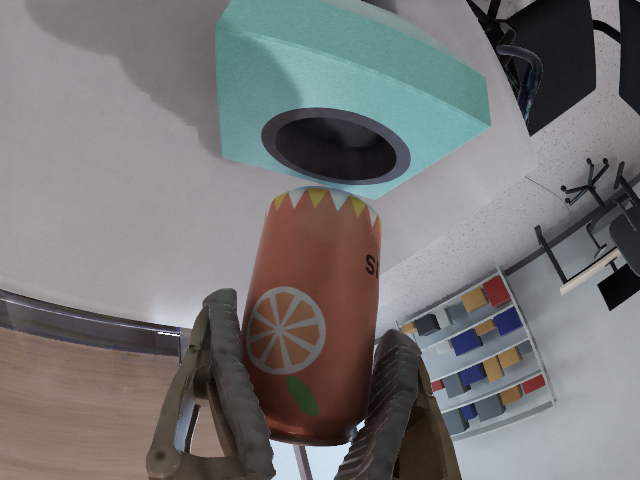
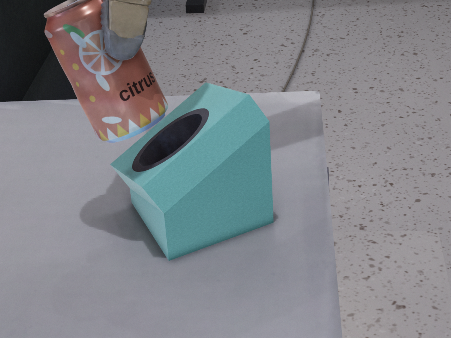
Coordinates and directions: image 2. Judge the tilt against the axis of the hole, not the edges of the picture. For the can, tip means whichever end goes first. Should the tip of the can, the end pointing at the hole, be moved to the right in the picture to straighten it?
Yes

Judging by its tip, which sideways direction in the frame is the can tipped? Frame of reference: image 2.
Left

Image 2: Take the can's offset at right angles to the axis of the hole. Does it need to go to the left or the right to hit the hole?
right

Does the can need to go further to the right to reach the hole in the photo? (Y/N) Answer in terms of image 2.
Y

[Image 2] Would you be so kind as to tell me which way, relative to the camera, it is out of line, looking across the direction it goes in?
Toward the camera
